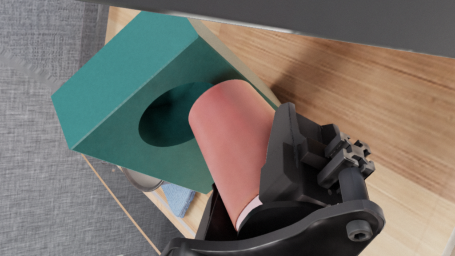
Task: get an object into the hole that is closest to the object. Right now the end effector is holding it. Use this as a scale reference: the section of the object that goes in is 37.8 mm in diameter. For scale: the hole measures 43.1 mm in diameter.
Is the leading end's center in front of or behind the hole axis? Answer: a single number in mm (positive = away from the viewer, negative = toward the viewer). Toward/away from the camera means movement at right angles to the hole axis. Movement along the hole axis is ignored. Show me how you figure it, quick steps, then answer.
Leading end at x=221, y=106, hole at x=182, y=116
Gap along the axis ≈ 9.6 mm
Pushed straight in, it lands at x=211, y=91
Its miss has a component of 6.2 px toward the viewer
Scale that way ≈ 1.27 px/mm
Offset = 6.2 / 1.27 = 4.9 mm
So: -4.9
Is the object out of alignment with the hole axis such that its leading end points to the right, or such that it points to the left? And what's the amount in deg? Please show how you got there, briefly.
Leading end at x=221, y=106
30 mm back along its center line: x=254, y=156
If it were straight, that would be at x=253, y=157
The difference has a component of 0.9 px to the right
At about 2.43 px/mm, that's 0.9 / 2.43 = 0.4 mm
Its rear end leans asin(0.4 / 30) = 1° that way, so its leading end points to the left
So: left, 1 degree
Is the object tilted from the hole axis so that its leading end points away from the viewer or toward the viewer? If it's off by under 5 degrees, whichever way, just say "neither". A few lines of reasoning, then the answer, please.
If it were straight, the object would be seen about 56° from end-on
It's seen about 55° from end-on
Its rear end leans 56 - 55 = 1° toward the viewer, so its leading end points away from the viewer
So: neither
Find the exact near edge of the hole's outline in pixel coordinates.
x=165, y=92
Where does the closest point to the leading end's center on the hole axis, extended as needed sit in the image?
x=191, y=131
